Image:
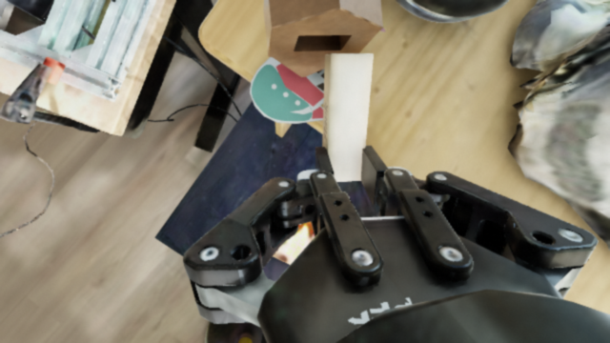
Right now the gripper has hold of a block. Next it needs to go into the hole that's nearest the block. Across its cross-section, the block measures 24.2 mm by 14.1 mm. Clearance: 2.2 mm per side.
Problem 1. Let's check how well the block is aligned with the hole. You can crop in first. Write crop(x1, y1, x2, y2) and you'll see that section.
crop(240, 20, 460, 240)
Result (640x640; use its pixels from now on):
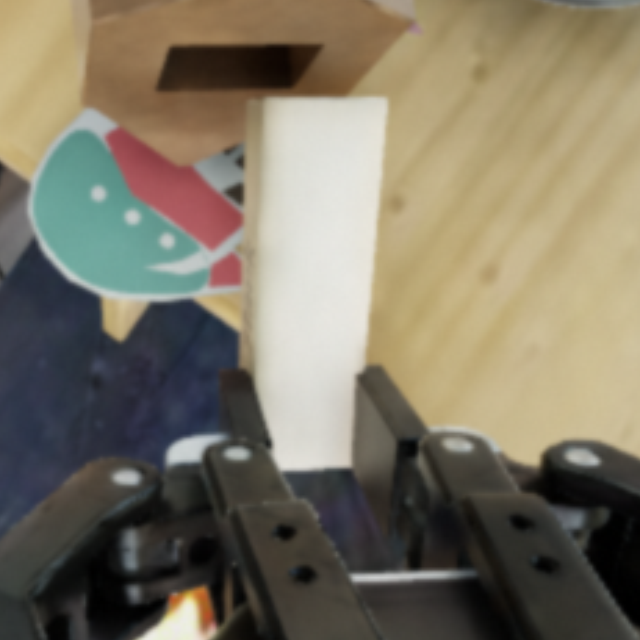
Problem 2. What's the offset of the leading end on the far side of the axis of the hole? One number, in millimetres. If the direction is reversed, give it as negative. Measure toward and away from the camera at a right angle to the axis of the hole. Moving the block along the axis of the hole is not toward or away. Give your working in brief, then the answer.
Leading end at (314, 98), hole at (236, 68)
Gap along the axis ≈ 6.0 mm
Pushed straight in, it lands at (311, 67)
Its miss has a component of 11.1 px to the far side
Scale that way ≈ 2.27 px/mm
Offset = 11.1 / 2.27 = 4.9 mm
Answer: 4.9
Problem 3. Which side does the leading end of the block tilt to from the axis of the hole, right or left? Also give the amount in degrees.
Right, 8°
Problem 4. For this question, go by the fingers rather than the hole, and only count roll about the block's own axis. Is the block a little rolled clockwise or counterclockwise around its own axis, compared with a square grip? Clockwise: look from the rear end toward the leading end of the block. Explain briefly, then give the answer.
Across its leading end, its midline runs from (253, 98) to (374, 99)
Square in the fingers, that would run from (252, 98) to (377, 99)
So it's rolled about 6° clockwise
Answer: Clockwise
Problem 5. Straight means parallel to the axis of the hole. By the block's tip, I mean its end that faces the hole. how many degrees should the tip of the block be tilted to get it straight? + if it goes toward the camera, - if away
-19°
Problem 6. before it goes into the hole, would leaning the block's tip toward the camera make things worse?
yes
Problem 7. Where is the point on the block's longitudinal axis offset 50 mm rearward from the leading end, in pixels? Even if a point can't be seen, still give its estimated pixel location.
(300, 351)
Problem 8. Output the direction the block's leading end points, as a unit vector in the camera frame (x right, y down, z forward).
[0.00, -0.93, -0.37]
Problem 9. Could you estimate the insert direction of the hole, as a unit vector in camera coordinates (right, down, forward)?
[-0.10, -0.99, -0.03]
